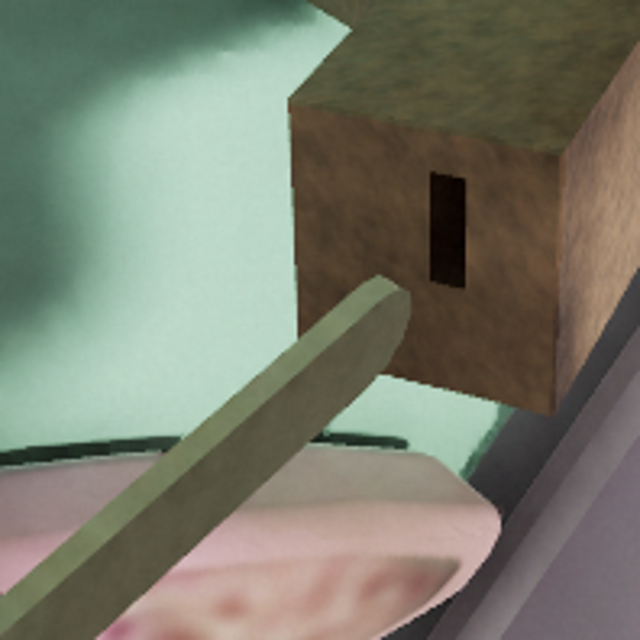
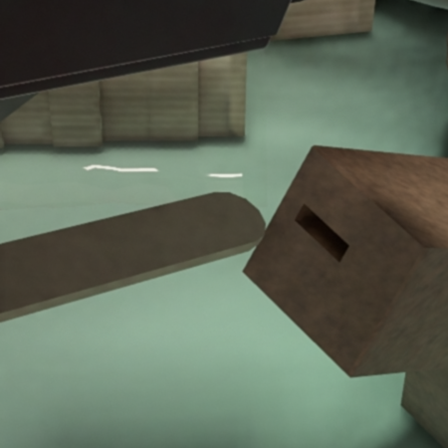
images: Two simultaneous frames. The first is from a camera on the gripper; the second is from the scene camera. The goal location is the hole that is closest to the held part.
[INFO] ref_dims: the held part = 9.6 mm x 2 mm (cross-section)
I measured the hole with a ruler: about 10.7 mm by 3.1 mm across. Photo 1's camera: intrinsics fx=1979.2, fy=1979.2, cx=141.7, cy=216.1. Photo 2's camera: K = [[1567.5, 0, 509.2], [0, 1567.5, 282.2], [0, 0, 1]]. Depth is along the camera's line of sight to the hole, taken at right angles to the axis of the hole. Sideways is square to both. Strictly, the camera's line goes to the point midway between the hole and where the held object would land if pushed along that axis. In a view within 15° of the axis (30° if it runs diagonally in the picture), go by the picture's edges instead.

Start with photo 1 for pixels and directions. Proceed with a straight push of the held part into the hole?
No. Tilt the held part's tail end 10° to the right and 9° toward the viewer, pivoting on its leading end. Twist it 11° anticlockwise, as seen from its tail end. Shift the held part 2.4 mm away from the viewer. Then slide it straight in.
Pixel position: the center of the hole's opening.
(447, 231)
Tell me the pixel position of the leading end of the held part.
(400, 305)
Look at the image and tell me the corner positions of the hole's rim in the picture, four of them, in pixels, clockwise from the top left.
(429, 171), (466, 178), (465, 289), (429, 281)
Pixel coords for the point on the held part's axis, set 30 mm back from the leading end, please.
(143, 534)
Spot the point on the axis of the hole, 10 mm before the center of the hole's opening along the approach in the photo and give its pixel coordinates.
(401, 295)
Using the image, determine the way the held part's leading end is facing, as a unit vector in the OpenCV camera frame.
[0.65, -0.49, 0.58]
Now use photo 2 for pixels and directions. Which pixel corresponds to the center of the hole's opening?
(321, 232)
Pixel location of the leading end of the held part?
(256, 215)
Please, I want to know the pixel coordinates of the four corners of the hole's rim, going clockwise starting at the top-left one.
(303, 203), (349, 245), (339, 262), (294, 220)
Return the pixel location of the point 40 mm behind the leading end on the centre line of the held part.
(19, 277)
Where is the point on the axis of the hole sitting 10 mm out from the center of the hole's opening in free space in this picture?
(277, 231)
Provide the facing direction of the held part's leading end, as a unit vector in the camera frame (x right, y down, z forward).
[0.59, -0.22, 0.77]
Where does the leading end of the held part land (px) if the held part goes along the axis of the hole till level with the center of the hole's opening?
(318, 217)
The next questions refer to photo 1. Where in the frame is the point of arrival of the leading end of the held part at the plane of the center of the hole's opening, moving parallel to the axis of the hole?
(464, 215)
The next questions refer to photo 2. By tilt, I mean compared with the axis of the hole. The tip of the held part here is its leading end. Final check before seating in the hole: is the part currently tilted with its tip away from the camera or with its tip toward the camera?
It is tilted with its tip 5° toward the camera.
